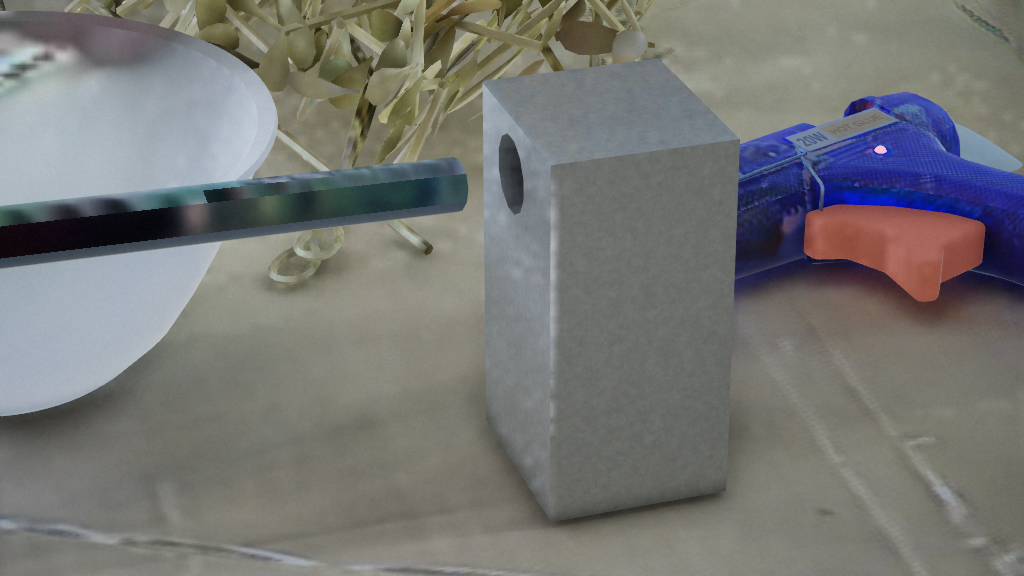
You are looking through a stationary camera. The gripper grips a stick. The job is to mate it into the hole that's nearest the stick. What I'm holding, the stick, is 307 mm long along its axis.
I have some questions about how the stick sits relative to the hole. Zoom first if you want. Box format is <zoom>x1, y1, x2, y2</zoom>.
<zoom>230, 0, 590, 360</zoom>
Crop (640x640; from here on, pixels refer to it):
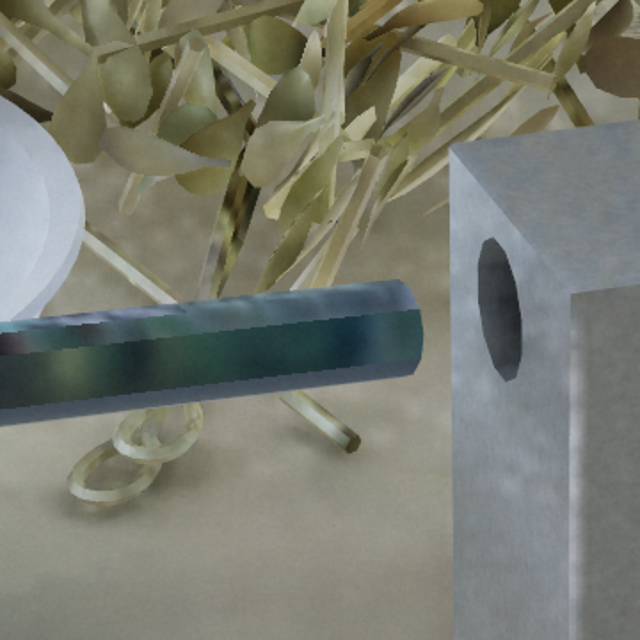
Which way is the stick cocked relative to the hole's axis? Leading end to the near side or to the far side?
Far side
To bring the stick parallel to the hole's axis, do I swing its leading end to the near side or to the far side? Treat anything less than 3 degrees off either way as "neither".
Near side
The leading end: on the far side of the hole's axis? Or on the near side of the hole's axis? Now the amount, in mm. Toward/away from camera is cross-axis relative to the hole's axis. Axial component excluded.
Far side, 5 mm
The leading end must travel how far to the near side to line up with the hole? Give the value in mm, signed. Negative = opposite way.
+5
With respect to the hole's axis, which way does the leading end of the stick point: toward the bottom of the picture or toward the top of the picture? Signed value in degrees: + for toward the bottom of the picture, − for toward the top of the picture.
+1
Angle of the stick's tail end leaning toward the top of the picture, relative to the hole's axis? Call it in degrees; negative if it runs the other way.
+1
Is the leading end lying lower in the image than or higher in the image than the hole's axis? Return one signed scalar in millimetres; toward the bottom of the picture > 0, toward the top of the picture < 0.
+1
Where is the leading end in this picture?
(399, 328)
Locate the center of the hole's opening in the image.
(499, 309)
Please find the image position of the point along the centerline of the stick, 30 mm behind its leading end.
(138, 358)
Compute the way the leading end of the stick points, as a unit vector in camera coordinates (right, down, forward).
[0.87, -0.12, 0.48]
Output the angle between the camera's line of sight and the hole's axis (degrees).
74 degrees
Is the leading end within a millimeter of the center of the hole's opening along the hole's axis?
No
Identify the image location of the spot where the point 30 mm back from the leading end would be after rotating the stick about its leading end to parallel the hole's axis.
(119, 367)
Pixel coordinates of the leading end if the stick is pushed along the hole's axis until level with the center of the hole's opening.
(487, 316)
